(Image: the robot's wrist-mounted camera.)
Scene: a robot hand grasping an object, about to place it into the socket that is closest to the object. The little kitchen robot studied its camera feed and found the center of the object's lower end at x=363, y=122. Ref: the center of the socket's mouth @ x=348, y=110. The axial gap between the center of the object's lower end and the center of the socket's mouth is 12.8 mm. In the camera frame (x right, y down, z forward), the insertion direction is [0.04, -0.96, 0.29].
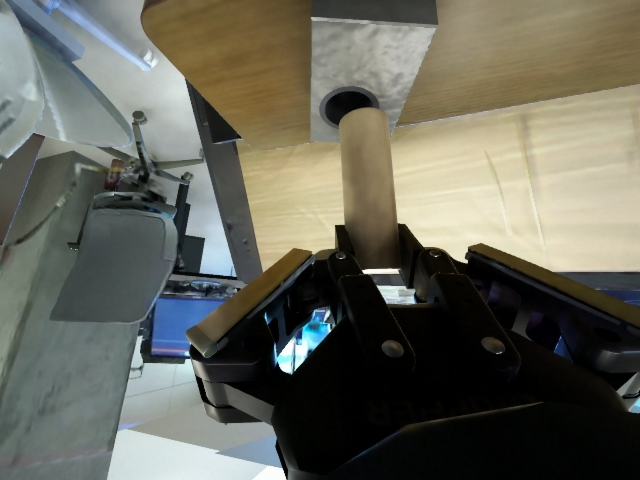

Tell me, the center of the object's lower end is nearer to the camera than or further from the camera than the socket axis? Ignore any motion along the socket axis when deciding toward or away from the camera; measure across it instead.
nearer
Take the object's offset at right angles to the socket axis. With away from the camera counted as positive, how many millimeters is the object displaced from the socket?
-4 mm
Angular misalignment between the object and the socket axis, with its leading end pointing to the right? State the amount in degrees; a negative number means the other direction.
-3.5
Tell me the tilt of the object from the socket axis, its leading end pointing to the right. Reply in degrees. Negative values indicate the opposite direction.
-3.5
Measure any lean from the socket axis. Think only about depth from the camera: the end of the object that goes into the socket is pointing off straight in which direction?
Toward the camera
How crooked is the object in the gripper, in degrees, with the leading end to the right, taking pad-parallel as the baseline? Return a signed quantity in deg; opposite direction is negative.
-0.8
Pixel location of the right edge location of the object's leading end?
x=388, y=119
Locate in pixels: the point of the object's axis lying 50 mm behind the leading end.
x=369, y=201
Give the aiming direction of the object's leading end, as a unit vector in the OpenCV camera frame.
[-0.04, -0.98, 0.18]
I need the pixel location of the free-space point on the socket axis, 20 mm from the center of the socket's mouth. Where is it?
x=348, y=137
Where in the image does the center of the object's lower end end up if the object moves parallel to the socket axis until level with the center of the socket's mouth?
x=363, y=105
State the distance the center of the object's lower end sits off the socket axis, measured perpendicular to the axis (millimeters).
10 mm
